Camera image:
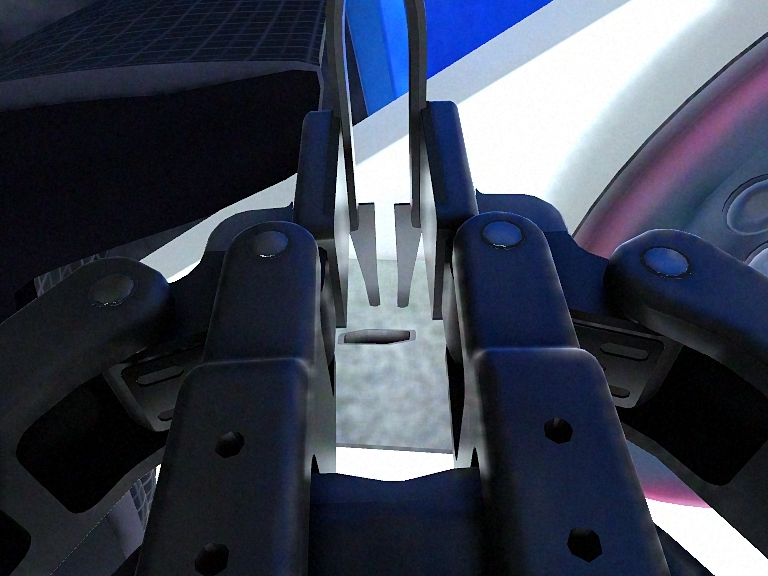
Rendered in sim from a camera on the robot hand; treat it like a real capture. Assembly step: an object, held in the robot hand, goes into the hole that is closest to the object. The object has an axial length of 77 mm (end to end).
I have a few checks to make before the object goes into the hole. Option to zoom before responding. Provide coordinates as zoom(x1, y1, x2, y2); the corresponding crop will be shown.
zoom(240, 60, 590, 410)
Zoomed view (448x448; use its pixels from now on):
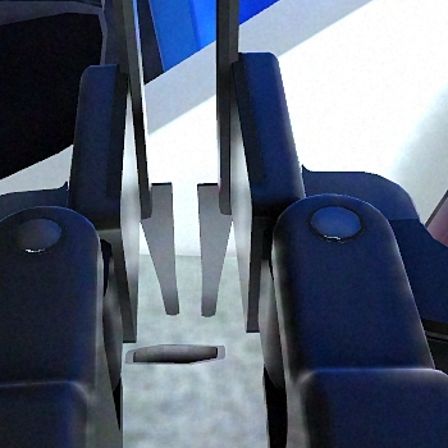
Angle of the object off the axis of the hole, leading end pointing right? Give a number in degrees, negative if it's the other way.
0
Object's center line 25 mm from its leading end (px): (185, 199)
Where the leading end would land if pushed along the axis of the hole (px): (192, 367)
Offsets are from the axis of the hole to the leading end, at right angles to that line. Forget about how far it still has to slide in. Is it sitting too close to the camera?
Yes
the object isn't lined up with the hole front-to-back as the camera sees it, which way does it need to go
back, away from the camera
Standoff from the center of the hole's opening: 13.8 mm
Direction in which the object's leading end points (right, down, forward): [0.04, 0.78, 0.62]
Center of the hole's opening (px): (175, 354)
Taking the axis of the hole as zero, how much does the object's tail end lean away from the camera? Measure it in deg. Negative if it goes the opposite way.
+1
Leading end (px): (190, 315)
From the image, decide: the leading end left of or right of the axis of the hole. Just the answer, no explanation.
Right
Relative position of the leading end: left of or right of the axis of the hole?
Right
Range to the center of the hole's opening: 14.4 cm
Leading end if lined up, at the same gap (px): (172, 302)
